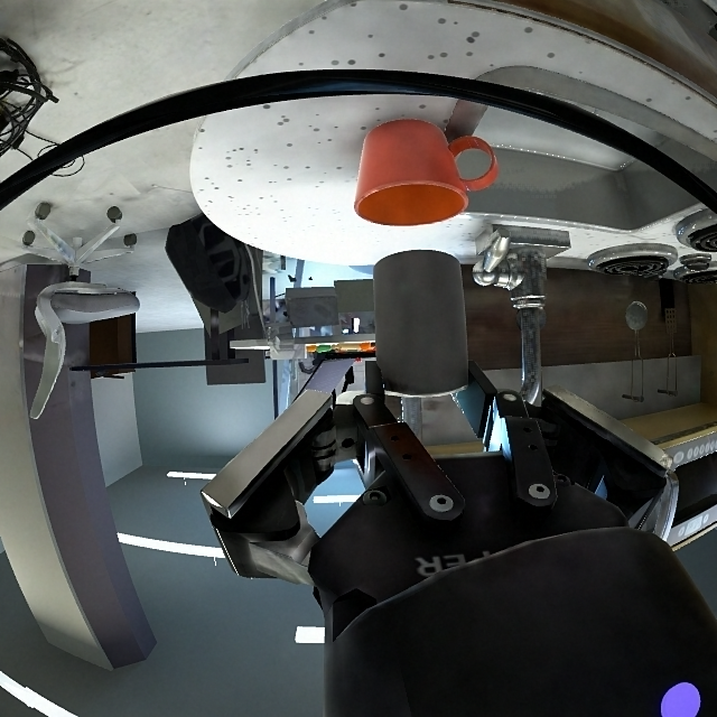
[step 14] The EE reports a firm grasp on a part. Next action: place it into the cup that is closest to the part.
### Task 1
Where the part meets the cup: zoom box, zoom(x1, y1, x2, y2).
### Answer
zoom(270, 120, 580, 430)
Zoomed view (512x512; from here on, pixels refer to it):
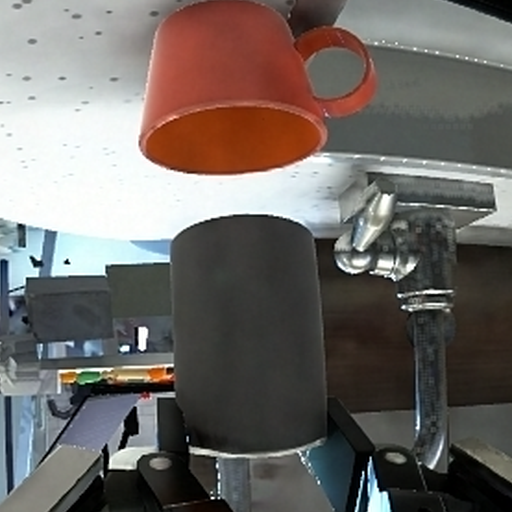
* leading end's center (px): [241, 243]
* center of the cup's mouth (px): [233, 144]
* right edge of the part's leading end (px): [313, 240]
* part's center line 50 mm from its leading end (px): [252, 411]
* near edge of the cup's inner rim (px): [229, 106]
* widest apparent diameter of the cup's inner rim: 174 px
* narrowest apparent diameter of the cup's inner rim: 67 px
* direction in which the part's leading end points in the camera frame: [-0.02, -0.99, 0.15]
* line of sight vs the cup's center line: 67°
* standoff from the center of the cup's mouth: 0.0319 m
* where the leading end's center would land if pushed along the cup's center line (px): [234, 145]
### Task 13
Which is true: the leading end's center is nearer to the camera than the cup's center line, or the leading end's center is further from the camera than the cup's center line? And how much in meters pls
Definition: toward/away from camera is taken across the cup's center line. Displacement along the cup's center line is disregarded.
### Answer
further, 0.0007 m
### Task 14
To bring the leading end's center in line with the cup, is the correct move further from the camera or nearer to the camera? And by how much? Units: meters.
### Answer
nearer, 0.0007 m
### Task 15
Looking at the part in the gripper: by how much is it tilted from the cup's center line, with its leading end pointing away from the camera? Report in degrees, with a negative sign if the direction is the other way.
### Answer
10
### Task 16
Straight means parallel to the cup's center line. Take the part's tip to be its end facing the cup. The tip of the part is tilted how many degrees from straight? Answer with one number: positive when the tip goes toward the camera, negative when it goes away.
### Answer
-10°
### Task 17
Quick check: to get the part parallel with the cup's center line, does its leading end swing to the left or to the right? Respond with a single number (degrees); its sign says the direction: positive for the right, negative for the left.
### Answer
0
